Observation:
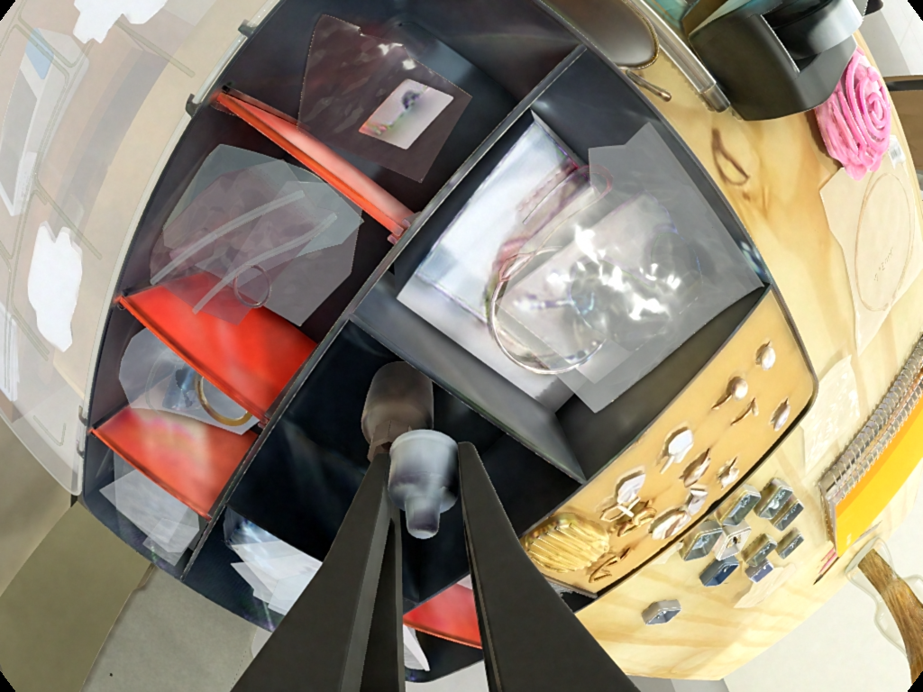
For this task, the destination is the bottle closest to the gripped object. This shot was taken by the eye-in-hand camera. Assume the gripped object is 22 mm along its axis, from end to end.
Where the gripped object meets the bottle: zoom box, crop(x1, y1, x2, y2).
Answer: crop(280, 320, 520, 560)
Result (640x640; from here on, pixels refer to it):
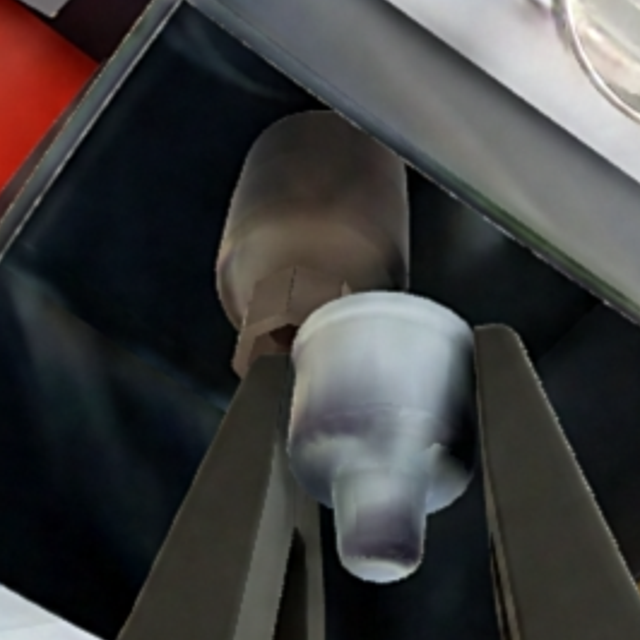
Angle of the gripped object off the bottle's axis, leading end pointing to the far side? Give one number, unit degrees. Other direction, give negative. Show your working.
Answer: If it were straight, the gripped object would be seen about 37° from end-on
It's seen about 49° from end-on
Its tail end leans 49 - 37 = 12° to the far side, so its leading end points to the near side
Answer: -12
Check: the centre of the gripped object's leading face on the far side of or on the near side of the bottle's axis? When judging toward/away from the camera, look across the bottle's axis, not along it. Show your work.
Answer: Leading end at (388, 354), bottle at (295, 364)
Gap along the axis ≈ 6.4 mm
Pushed straight on, it lands at (390, 313)
Its miss has a component of 62.0 px to the near side
Scale that way ≈ 8.22 px/mm
Offset = 62.0 / 8.22 = 7.5 mm
Answer: Near side
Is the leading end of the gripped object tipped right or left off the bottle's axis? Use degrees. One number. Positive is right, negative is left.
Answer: -2
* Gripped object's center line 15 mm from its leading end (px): (383, 494)
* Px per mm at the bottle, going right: 10.2
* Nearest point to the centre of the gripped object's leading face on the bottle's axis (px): (288, 405)
